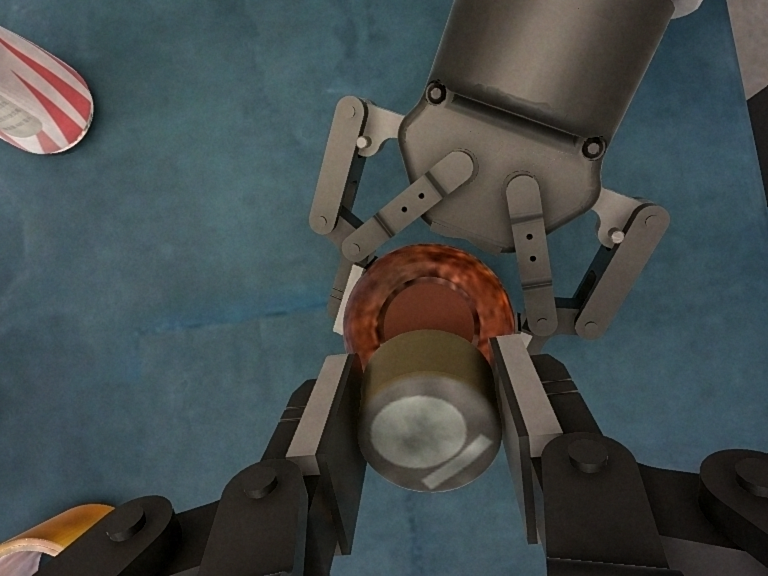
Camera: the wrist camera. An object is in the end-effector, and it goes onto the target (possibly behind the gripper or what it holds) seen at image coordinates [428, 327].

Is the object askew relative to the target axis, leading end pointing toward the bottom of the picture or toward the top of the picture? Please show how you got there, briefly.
Leading end at (427, 388)
10 mm back along its center line: (428, 414)
If it were straight, that would be at (428, 393)
The difference has a component of 21.5 px toward the bottom of the picture
At about 4.77 px/mm, that's 21.5 / 4.77 = 4.5 mm
Its rear end leans asin(4.5 / 10) = 27° that way, so its leading end points toward the top of the picture
So: Up
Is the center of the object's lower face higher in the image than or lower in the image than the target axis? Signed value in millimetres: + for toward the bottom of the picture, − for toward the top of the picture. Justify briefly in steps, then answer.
Leading end at (427, 388), target at (428, 327)
Gap along the axis ≈ 20.5 mm
Pushed straight on, it lands at (427, 379)
Its miss has a component of 52.3 px toward the bottom of the picture
Scale that way ≈ 3.65 px/mm
Offset = 52.3 / 3.65 = 14.3 mm
So: +14.3
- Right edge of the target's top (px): (474, 327)
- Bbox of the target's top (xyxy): [383, 282, 474, 373]
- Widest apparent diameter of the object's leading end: 133 px
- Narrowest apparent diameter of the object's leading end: 112 px
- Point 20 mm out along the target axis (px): (429, 326)
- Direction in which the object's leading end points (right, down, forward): [0.07, -0.37, 0.93]
